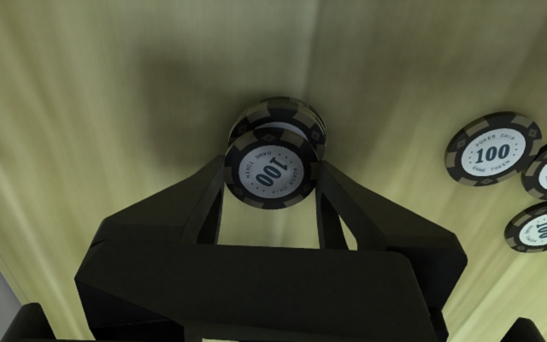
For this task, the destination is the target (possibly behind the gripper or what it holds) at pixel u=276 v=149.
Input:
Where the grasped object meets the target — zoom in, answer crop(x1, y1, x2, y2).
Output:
crop(180, 70, 370, 260)
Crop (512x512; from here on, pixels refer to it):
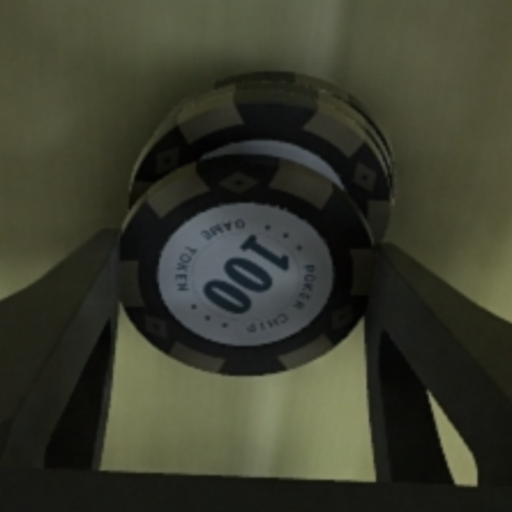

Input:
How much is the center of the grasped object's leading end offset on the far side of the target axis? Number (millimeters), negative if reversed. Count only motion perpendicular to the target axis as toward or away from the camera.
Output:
8

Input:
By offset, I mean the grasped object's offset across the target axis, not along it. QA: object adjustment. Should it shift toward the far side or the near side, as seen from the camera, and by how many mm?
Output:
Near side, 8 mm

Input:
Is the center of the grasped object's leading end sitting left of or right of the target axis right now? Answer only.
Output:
left

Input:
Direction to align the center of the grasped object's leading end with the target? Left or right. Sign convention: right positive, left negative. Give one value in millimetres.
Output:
2

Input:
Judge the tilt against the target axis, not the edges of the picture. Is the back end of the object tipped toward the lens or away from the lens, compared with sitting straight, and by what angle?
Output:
Toward the lens, 5°

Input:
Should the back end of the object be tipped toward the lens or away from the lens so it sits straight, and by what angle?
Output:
Away from the lens, 5°
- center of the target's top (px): (260, 214)
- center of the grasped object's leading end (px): (245, 265)
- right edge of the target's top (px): (392, 211)
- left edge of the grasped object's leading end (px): (116, 268)
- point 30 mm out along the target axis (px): (264, 354)
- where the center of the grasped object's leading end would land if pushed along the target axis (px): (245, 253)
